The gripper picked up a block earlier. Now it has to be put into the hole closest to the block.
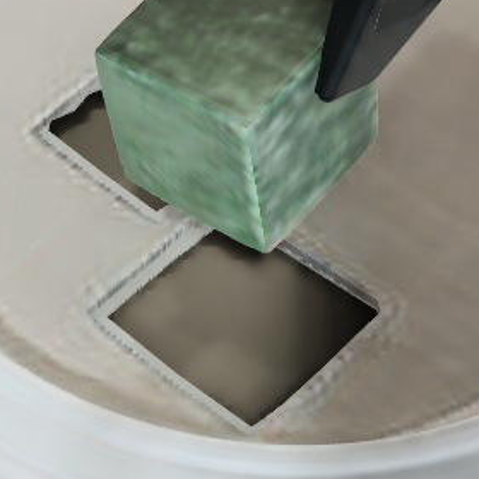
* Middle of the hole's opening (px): x=234, y=310
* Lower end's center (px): x=251, y=159
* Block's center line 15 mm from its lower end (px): x=240, y=93
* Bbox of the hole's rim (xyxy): [82, 195, 387, 439]
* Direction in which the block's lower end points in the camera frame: [0.19, 0.56, 0.81]
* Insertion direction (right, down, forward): [0.05, 0.57, 0.82]
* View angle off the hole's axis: 36.4 degrees
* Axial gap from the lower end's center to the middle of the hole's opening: 22.2 mm
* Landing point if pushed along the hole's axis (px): x=247, y=246

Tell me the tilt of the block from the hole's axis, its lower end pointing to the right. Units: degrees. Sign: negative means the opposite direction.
+7.8

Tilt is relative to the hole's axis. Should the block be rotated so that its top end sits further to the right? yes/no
yes

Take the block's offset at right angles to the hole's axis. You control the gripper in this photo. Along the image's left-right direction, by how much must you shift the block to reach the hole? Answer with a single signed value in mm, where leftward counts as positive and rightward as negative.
+1.8 mm

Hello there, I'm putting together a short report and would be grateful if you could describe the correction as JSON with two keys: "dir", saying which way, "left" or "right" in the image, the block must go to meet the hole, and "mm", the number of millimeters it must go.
{"dir": "left", "mm": 1.8}

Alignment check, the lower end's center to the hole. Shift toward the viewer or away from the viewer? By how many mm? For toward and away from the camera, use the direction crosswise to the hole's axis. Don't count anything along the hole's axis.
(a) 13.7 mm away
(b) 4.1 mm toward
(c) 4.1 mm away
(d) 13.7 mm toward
d

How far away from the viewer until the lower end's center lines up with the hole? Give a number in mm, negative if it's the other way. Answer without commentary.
-13.7

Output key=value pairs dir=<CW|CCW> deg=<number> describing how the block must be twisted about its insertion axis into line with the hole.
dir=CW deg=1.7

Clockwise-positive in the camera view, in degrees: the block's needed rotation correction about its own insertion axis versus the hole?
1.7°
